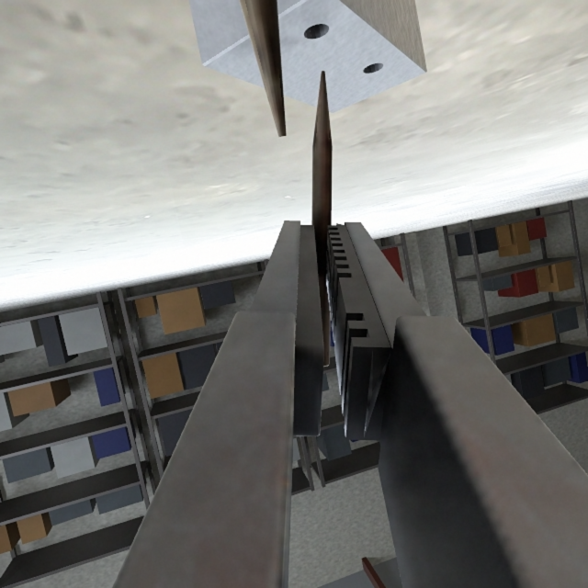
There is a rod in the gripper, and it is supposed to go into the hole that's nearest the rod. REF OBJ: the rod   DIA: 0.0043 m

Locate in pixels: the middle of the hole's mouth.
[316, 31]
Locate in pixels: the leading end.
[323, 71]
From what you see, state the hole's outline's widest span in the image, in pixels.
26 px
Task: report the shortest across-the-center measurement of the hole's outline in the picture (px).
13 px
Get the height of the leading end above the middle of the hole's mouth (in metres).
0.0068 m
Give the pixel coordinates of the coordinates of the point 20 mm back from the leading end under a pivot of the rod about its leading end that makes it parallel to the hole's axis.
[340, 163]
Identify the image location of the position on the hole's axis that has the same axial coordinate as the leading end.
[322, 64]
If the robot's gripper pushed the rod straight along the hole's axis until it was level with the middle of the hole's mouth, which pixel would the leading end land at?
[317, 39]
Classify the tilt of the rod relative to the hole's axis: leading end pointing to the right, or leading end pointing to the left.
Right
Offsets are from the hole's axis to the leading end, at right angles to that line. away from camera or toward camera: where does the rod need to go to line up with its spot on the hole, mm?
toward camera, 3.4 mm
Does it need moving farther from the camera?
No.
